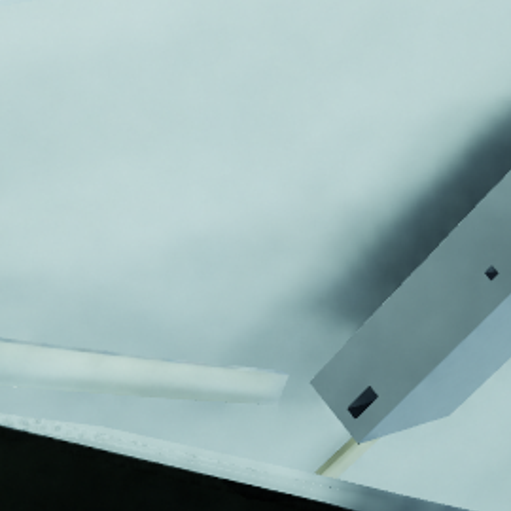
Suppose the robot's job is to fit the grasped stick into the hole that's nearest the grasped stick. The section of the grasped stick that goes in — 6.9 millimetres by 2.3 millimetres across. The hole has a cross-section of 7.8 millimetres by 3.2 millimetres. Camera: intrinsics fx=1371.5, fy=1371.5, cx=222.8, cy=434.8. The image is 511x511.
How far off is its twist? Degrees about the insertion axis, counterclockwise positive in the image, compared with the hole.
+26.1

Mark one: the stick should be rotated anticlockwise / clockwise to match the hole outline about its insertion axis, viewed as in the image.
clockwise

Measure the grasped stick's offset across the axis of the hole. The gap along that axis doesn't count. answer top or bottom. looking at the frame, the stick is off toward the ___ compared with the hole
top

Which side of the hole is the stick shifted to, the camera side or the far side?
The camera side, 2 mm.

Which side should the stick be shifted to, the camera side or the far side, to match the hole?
The far side, 2 mm.

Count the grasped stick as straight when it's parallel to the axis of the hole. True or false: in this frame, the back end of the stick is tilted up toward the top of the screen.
True

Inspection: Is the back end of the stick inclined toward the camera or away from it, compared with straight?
The back end is inclined 7.5° toward the camera.

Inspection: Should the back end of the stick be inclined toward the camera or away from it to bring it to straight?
The back end should be inclined 7.5° away from the camera.
